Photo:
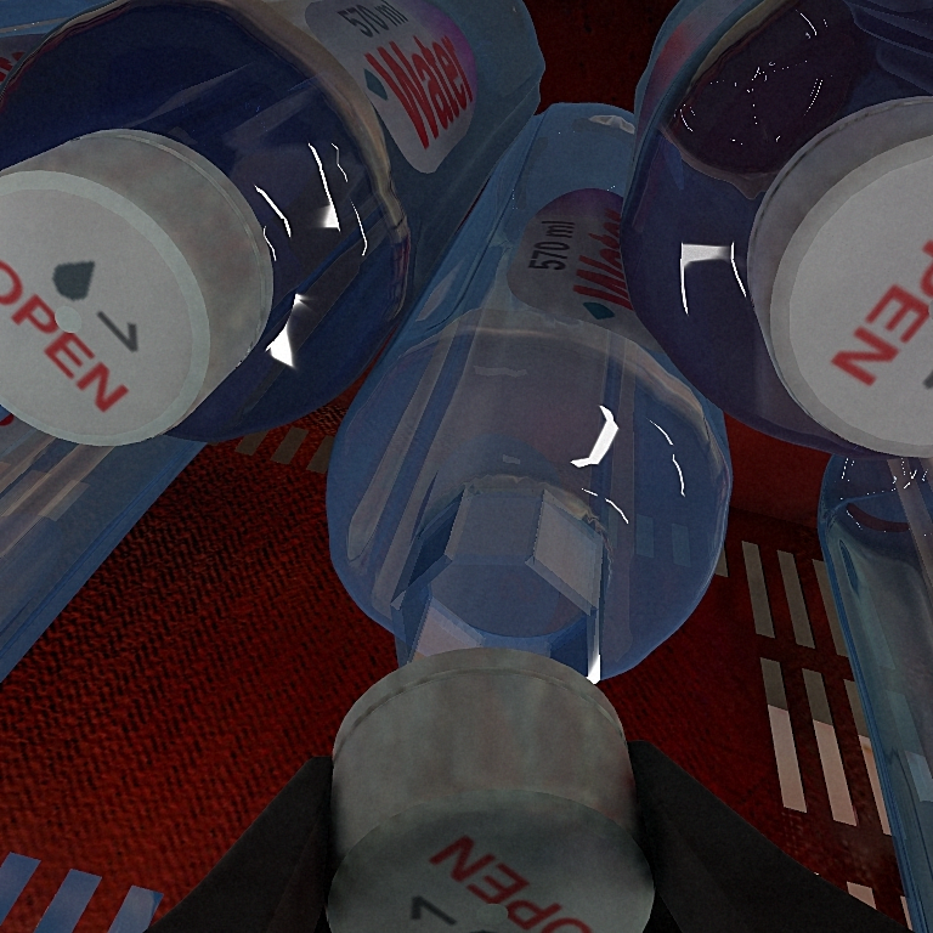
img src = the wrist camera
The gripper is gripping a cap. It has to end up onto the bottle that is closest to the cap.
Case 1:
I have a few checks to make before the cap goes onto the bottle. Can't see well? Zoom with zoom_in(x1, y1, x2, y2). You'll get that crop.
zoom_in(200, 413, 720, 933)
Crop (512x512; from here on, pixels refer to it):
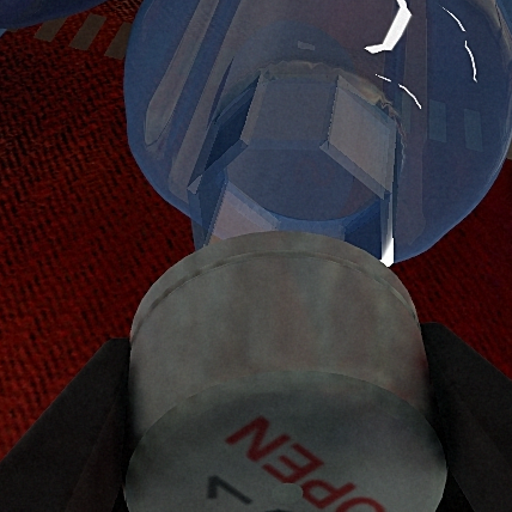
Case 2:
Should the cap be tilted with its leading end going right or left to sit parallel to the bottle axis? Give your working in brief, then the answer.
Leading end at (274, 342)
10 mm back along its center line: (280, 413)
If it were straight, that would be at (261, 411)
The difference has a component of 19.5 px right
At about 9.75 px/mm, that's 19.5 / 9.75 = 2.0 mm
Its tail end leans asin(2.0 / 10) = 12° that way, so its leading end points left
Answer: right
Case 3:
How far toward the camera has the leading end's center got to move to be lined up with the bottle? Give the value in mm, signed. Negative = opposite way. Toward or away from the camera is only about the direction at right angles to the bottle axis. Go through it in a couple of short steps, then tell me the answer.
Leading end at (274, 342), bottle at (290, 225)
Gap along the axis ≈ 14.9 mm
Pushed straight on, it lands at (291, 256)
Its miss has a component of 30.2 px away from the camera
Scale that way ≈ 6.37 px/mm
Offset = 30.2 / 6.37 = 4.7 mm
Answer: 4.7
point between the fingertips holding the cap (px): (276, 374)
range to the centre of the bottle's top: 12.5 cm
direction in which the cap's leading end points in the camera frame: [-0.05, -0.48, 0.88]
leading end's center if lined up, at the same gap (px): (272, 309)
